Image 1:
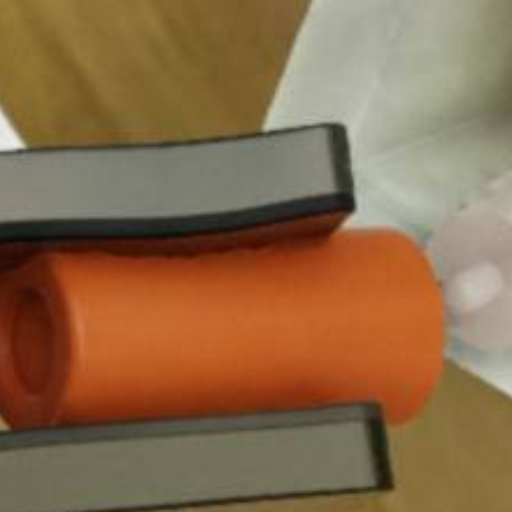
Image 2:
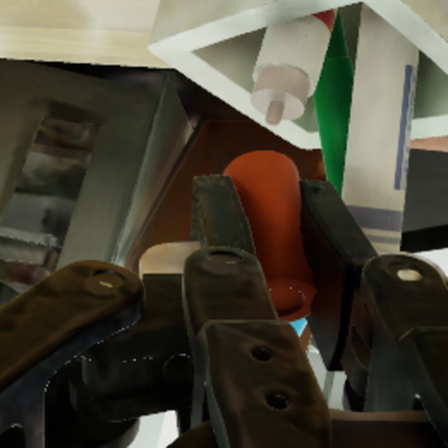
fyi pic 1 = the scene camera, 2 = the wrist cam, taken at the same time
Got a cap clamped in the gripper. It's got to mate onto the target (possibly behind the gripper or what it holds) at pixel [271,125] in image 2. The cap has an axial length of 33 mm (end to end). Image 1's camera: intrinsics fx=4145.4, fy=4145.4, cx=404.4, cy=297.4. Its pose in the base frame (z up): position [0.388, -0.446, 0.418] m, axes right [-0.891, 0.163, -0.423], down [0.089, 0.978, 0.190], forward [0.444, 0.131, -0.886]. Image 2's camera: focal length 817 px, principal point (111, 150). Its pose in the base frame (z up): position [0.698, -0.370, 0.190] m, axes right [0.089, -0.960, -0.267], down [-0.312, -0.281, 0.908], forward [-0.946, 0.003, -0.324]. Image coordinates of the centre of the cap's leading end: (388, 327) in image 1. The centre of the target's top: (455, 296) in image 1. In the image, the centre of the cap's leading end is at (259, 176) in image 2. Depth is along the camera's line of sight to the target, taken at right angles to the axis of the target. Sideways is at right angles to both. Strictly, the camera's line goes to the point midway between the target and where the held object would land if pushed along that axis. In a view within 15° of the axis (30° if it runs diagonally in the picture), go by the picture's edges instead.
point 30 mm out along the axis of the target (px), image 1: (290, 372)
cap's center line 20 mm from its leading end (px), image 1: (171, 336)
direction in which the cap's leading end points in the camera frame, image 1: [0.82, -0.03, 0.57]
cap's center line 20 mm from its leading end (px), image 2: (271, 248)
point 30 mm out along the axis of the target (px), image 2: (242, 255)
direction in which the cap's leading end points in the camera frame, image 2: [0.02, -0.68, 0.73]
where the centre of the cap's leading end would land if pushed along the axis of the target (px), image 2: (271, 125)
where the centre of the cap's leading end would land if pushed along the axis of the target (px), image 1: (452, 297)
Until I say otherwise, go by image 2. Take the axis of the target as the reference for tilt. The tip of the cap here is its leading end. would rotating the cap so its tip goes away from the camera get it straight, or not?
no
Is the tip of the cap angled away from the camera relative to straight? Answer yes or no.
yes
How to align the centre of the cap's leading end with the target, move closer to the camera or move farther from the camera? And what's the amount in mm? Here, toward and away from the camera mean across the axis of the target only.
0.2 mm farther
